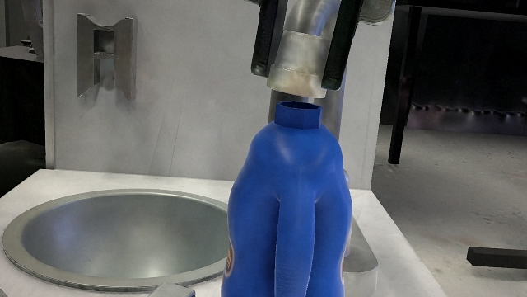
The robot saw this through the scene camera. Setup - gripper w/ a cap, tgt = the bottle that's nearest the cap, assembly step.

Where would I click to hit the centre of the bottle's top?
(299, 105)
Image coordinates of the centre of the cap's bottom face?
(295, 91)
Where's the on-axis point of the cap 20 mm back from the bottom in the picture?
(305, 43)
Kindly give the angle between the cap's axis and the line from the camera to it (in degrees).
83°
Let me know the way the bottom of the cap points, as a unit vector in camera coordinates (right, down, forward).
[-0.19, 0.95, 0.24]
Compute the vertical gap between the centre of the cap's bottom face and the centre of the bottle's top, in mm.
5.3 mm
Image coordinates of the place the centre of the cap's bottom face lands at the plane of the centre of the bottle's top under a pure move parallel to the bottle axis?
(294, 104)
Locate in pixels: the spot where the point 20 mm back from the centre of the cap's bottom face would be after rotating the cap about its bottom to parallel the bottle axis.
(299, 42)
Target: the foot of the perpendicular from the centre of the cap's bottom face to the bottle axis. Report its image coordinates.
(300, 92)
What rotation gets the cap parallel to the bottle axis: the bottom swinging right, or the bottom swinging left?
right
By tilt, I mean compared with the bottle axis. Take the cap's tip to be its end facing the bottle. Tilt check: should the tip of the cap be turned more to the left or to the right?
right
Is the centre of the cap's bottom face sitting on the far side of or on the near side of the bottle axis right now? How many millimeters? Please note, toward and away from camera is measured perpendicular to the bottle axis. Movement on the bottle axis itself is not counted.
Unclear from this view: probably between 4.0 mm to the near side and 8.0 mm to the far side. A closer look or another angle would help.
